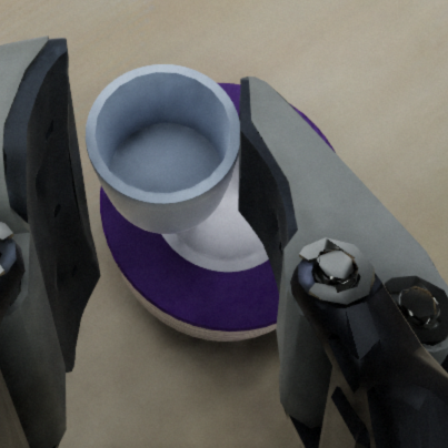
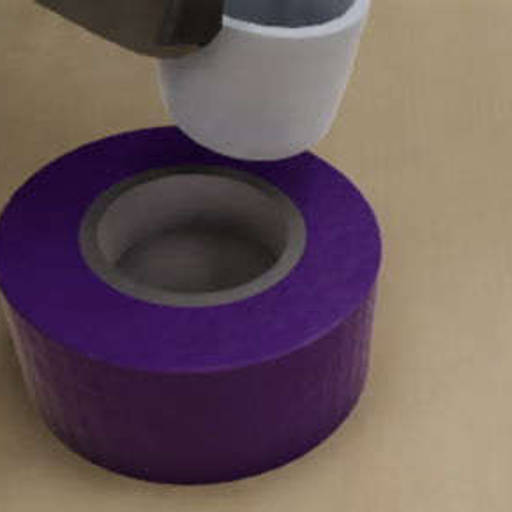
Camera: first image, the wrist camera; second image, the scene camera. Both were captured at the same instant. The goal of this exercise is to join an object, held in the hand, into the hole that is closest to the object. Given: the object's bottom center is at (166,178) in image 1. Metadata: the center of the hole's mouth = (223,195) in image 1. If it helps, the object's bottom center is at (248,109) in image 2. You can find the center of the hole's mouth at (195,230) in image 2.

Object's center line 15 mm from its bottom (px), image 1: (163,147)
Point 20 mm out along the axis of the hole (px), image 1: (228,170)
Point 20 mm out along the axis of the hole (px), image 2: (186,119)
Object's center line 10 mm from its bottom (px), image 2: (254,53)
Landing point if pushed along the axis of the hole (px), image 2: (250,191)
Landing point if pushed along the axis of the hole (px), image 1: (167,197)

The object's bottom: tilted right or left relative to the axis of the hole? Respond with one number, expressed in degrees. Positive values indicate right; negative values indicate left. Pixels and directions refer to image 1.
0

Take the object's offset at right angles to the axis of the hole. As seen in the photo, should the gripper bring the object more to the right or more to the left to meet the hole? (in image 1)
It should bring it more to the right.

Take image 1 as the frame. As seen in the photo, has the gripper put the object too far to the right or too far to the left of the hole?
It has put it too far to the left.

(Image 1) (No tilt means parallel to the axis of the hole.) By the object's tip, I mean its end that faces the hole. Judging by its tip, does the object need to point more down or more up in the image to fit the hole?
up

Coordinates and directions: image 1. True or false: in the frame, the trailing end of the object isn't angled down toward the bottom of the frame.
True

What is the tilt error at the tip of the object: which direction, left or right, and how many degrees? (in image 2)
Left, 6°
